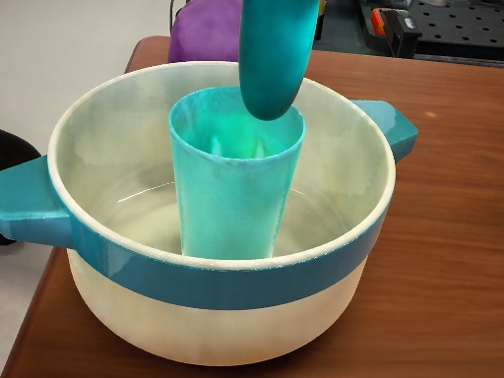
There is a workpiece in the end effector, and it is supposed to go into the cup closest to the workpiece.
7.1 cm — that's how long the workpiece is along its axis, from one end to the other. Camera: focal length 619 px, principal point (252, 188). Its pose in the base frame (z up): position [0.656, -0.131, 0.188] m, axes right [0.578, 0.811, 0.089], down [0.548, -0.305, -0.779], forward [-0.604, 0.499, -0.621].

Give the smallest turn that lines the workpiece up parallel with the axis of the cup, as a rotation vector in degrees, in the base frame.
[0, -1, 0]

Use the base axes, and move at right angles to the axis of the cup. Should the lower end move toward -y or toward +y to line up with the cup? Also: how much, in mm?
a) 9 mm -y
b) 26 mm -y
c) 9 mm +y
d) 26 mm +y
a

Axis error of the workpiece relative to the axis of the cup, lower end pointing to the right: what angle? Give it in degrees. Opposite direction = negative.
-1

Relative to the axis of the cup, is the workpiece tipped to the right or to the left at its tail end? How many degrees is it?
right, 1 degree

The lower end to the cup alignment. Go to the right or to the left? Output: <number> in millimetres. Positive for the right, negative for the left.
-9

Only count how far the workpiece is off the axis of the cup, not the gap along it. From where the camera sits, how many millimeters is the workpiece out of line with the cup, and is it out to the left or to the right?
9 mm, to the right

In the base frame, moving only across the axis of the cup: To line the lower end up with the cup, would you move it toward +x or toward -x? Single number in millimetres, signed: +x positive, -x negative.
-4

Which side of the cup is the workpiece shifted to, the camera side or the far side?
The far side, 3 mm.

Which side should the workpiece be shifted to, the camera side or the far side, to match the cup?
The camera side, 3 mm.

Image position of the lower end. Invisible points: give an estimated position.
(264, 116)

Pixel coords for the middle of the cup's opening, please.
(237, 120)

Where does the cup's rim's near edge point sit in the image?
(232, 158)

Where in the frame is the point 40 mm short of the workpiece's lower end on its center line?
(278, 8)

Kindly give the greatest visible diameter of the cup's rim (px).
132 px

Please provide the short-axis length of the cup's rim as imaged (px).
71 px

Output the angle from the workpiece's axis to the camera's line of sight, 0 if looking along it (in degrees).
58 degrees

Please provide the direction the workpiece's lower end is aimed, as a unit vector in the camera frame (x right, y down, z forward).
[-0.10, 0.77, 0.63]

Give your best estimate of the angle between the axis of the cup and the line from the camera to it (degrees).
58 degrees

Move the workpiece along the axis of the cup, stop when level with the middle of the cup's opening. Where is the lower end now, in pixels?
(264, 119)

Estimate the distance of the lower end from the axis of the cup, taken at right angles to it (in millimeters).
10 mm
